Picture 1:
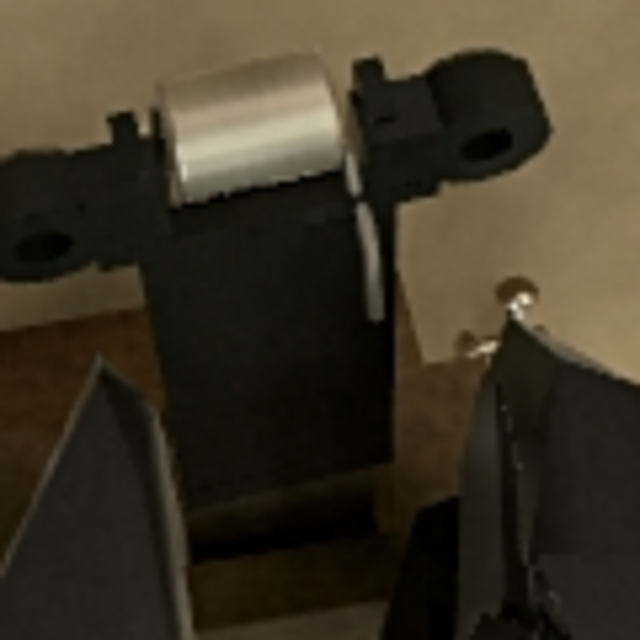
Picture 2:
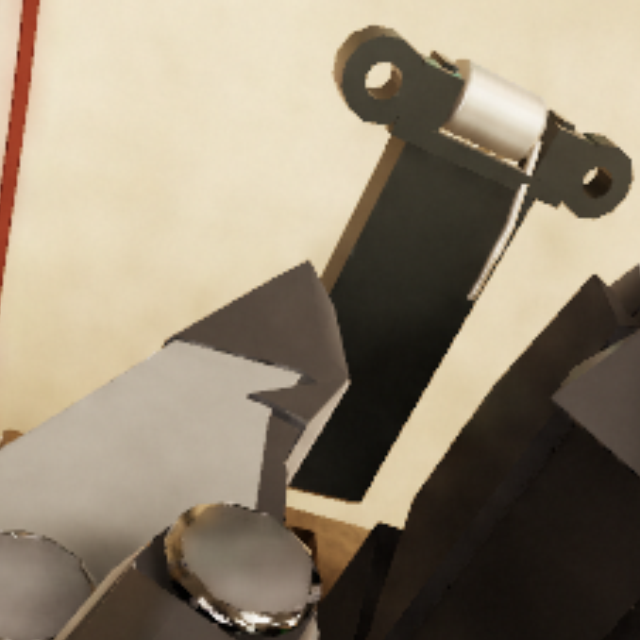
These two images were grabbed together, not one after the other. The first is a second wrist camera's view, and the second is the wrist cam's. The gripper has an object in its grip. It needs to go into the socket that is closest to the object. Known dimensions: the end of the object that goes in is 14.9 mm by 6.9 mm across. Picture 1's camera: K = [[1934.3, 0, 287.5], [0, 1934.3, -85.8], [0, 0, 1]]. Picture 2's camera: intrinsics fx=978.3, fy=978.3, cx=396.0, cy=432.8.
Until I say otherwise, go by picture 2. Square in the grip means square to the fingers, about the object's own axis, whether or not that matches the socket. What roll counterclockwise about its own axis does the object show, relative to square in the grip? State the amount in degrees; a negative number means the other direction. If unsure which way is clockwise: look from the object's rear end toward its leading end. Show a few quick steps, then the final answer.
Across its leading end, its midline runs from (229, 466) to (348, 495)
Square in the fingers, that would run from (229, 459) to (349, 501)
So it's rolled about 10° counterclockwise
Answer: 10
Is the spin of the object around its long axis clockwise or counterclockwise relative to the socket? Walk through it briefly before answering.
Across its leading end, its midline runs from (229, 466) to (348, 495)
Matched to the socket, that would run from (229, 462) to (349, 498)
So it's rolled about 5° counterclockwise
Answer: counterclockwise
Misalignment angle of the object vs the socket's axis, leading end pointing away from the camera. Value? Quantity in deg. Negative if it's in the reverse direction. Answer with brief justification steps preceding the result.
If it were straight, the object would be seen about 54° from end-on
It's seen about 59° from end-on
Its rear end leans 59 - 54 = 5° away from the camera, so its leading end points toward the camera
Answer: -5
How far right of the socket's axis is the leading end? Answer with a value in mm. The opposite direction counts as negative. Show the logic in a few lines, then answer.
Leading end at (290, 480), socket at (253, 540)
Gap along the axis ≈ 10.2 mm
Pushed straight in, it lands at (255, 541)
Its miss has a component of 2.6 px right
Scale that way ≈ 8.44 px/mm
Offset = 2.6 / 8.44 = 0.3 mm
Answer: 0.3
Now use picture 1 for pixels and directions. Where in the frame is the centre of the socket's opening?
(280, 488)
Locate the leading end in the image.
(281, 449)
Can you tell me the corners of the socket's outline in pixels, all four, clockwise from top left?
(163, 449), (379, 413), (400, 529), (178, 566)
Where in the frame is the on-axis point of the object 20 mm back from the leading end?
(269, 328)
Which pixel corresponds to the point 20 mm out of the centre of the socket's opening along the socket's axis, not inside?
(272, 406)
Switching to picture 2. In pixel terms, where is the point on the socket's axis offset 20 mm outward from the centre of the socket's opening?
(325, 416)
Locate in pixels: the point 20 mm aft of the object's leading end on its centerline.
(368, 335)
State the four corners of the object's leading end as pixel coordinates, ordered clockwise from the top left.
(225, 447), (341, 477), (354, 513), (233, 485)
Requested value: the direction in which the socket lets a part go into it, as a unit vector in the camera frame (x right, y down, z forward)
[-0.46, 0.73, 0.50]
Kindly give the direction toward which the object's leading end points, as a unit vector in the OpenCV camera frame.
[-0.45, 0.78, 0.43]
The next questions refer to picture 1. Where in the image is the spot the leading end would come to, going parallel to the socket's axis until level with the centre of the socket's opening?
(284, 488)
